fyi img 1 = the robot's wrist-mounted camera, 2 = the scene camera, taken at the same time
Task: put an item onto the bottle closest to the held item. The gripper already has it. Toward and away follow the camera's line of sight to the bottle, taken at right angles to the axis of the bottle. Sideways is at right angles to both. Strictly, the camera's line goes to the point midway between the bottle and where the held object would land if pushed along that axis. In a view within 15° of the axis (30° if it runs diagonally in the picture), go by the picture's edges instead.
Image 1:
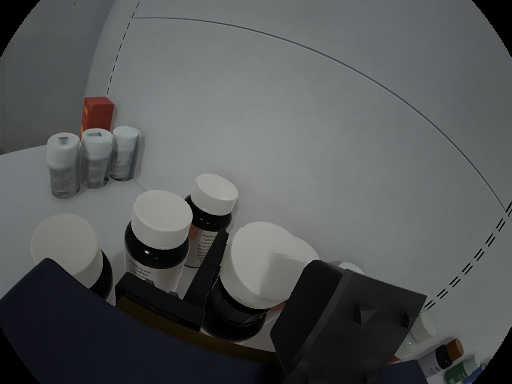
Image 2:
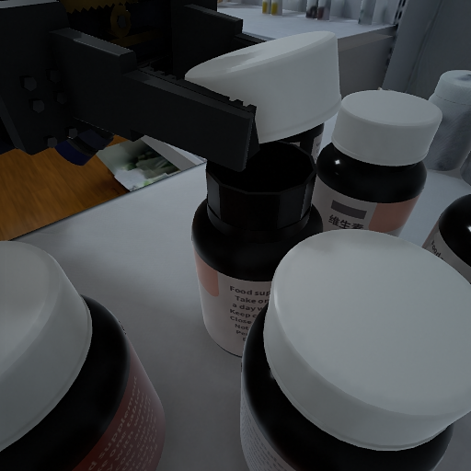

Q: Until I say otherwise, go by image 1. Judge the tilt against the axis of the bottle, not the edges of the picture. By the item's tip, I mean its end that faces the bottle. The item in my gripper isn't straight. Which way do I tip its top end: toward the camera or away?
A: Away from the camera.
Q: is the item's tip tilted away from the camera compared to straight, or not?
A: yes
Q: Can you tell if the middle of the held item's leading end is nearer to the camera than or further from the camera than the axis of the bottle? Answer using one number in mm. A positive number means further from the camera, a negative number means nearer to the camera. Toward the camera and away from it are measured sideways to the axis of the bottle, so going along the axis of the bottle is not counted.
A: 0.1
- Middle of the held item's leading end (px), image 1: [257, 270]
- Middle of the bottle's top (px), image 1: [248, 286]
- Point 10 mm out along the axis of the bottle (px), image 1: [255, 278]
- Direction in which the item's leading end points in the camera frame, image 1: [-0.42, 0.64, 0.65]
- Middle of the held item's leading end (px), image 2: [267, 116]
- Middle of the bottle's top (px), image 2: [260, 162]
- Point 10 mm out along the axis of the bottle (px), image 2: [261, 137]
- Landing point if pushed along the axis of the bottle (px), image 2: [264, 161]
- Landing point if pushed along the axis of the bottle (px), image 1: [246, 284]
